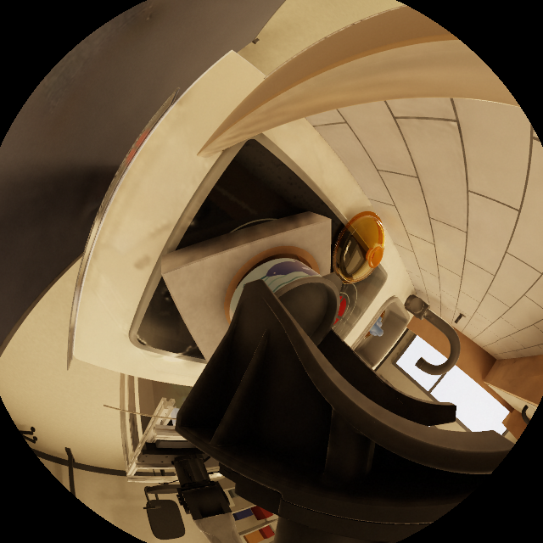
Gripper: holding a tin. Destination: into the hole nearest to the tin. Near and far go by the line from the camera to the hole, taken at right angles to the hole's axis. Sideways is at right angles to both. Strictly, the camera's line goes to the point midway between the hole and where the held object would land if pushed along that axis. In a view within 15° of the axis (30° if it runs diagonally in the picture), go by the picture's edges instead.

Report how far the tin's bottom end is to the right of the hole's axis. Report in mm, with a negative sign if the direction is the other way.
-3.4

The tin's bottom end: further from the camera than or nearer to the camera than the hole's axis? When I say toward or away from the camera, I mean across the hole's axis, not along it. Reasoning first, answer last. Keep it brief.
Leading end at [275, 302], hole at [277, 297]
Gap along the axis ≈ 8.4 mm
Pushed straight in, it lands at [269, 296]
Its miss has a component of 5.6 px nearer to the camera
Scale that way ≈ 1.01 px/mm
Offset = 5.6 / 1.01 = 5.5 mm
Final answer: nearer

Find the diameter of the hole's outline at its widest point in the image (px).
93

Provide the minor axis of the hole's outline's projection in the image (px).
67

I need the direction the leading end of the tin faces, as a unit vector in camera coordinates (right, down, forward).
[-0.47, -0.42, 0.78]

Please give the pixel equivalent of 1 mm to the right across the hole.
1.4

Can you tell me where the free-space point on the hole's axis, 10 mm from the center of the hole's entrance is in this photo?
[283, 304]

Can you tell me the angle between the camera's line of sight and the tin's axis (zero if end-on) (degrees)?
45

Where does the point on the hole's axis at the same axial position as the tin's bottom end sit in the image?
[282, 303]
